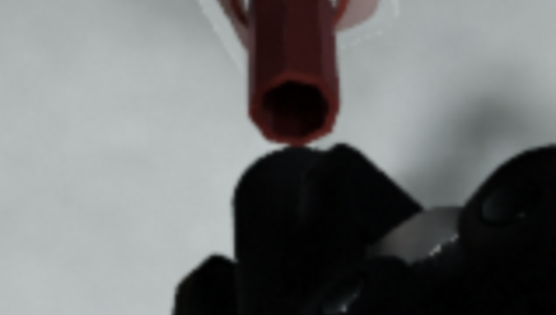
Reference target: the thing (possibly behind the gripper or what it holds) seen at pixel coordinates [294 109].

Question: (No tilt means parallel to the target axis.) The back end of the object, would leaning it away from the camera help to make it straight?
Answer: Yes
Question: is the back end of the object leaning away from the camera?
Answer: no
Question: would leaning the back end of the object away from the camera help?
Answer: yes
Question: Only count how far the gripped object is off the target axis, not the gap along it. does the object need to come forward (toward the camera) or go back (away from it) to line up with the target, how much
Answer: forward, 2.7 mm
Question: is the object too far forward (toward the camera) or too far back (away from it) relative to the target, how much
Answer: too far back, 2.7 mm
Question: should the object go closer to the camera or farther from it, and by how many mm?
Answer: closer to the camera, 2.7 mm
